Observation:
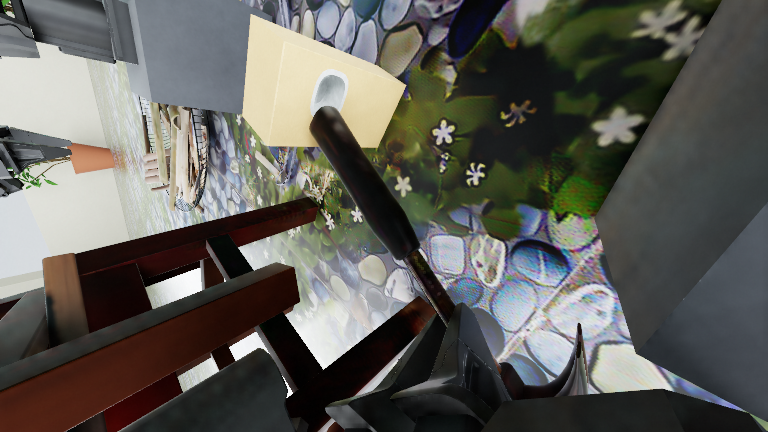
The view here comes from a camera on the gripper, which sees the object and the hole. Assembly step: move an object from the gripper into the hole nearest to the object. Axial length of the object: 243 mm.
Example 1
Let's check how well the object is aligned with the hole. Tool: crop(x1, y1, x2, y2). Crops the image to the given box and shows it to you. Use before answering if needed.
crop(290, 50, 460, 220)
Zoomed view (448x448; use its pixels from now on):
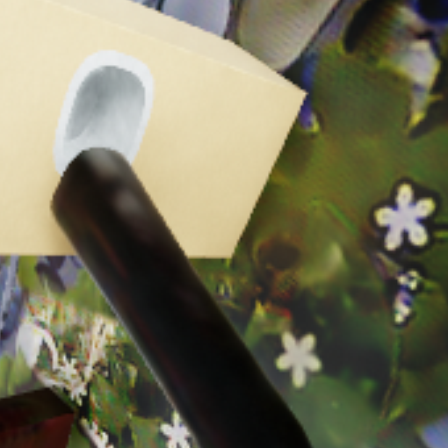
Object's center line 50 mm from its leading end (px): (165, 307)
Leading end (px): (86, 184)
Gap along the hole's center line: 3.3 mm
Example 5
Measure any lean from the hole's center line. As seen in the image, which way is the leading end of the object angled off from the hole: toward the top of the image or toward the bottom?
top
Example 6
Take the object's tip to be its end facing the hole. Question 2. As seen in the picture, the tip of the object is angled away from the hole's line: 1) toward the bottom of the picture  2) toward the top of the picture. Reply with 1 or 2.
2
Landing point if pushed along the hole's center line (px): (80, 178)
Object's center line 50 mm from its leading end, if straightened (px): (185, 278)
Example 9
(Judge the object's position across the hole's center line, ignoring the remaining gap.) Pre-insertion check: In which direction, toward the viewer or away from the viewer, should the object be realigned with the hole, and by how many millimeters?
Toward the viewer, 5.0 mm
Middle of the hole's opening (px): (104, 124)
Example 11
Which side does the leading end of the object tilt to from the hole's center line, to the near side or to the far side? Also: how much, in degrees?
Near side, 3.4°
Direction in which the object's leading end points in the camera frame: [-0.52, -0.81, 0.27]
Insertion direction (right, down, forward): [-0.64, -0.67, 0.37]
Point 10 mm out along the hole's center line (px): (124, 141)
